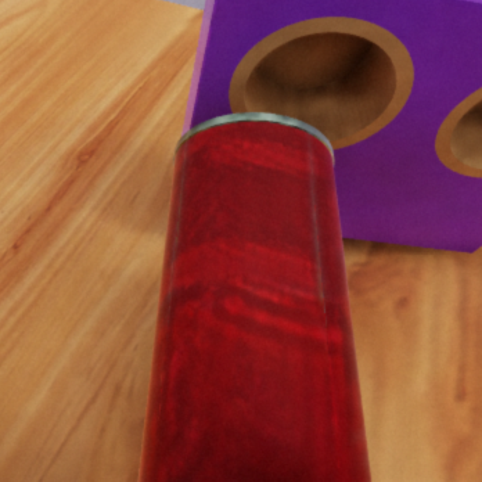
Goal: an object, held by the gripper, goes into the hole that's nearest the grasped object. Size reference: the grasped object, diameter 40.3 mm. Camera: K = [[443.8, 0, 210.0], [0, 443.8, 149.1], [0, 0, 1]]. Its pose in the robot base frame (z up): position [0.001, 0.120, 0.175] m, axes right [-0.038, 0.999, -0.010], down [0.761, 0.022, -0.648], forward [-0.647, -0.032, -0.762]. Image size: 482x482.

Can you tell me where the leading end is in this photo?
[252, 160]
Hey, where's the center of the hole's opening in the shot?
[318, 95]
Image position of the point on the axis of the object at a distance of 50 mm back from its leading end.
[252, 378]
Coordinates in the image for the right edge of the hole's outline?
[396, 85]
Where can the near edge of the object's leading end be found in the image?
[240, 111]
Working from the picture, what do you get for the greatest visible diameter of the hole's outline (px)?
154 px
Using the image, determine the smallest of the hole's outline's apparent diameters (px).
108 px
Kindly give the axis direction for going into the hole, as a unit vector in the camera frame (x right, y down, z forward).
[0.04, -0.76, 0.65]
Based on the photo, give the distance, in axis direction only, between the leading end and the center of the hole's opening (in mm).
21.2 mm
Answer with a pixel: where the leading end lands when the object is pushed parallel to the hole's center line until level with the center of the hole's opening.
[250, 103]
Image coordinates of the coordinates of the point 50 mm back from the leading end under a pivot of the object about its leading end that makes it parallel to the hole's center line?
[258, 373]
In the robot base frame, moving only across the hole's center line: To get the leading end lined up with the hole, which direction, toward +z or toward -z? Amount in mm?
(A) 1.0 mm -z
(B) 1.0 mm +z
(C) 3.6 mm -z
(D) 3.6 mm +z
D
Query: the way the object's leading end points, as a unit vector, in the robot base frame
[-0.99, 0.01, 0.11]
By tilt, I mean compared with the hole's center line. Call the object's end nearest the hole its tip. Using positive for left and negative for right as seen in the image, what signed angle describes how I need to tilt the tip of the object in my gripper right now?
2°
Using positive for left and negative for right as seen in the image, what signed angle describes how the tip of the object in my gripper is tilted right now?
-2°
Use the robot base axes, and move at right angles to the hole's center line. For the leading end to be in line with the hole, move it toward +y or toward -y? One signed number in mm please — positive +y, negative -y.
18.7
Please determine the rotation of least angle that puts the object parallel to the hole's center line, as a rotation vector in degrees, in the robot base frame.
[0, -6, 1]
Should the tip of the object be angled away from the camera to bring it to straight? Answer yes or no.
yes
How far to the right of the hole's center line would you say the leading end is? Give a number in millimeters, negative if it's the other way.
-19.0
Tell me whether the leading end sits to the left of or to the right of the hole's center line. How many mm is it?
Left, 19.0 mm
